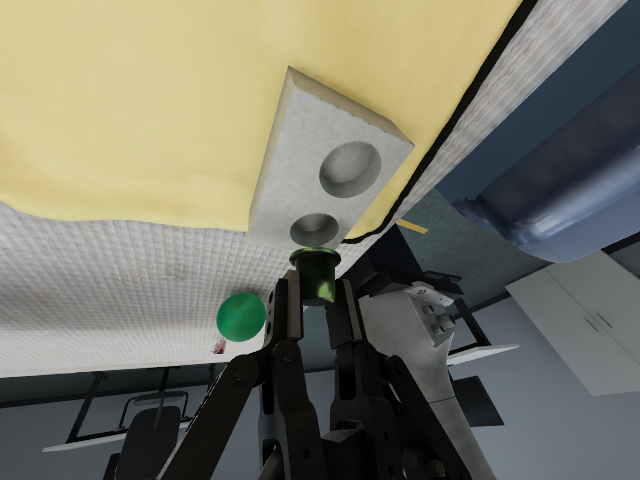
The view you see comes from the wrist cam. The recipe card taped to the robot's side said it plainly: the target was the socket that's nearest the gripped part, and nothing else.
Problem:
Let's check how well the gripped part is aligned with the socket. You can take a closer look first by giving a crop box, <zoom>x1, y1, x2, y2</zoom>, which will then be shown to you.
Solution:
<zoom>190, 170, 360, 340</zoom>
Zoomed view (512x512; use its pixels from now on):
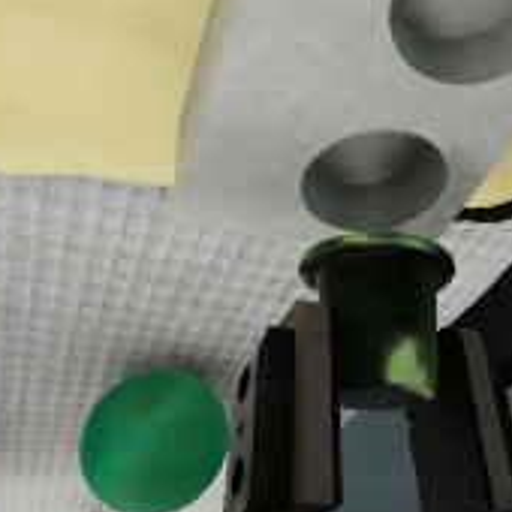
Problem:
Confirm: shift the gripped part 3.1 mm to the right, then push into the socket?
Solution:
No. Tilt the gripped part's back end 9 deg to the right and 8 deg toward the viewer, pivoting on its leading end. Then make that move, and push it straight in.
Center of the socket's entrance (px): [375, 185]
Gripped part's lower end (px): [377, 267]
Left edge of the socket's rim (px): [301, 199]
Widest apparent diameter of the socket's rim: 149 px
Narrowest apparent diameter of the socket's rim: 99 px
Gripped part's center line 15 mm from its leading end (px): [377, 333]
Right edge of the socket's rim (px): [447, 171]
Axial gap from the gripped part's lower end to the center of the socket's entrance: 24.3 mm
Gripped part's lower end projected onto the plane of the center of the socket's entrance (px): [362, 186]
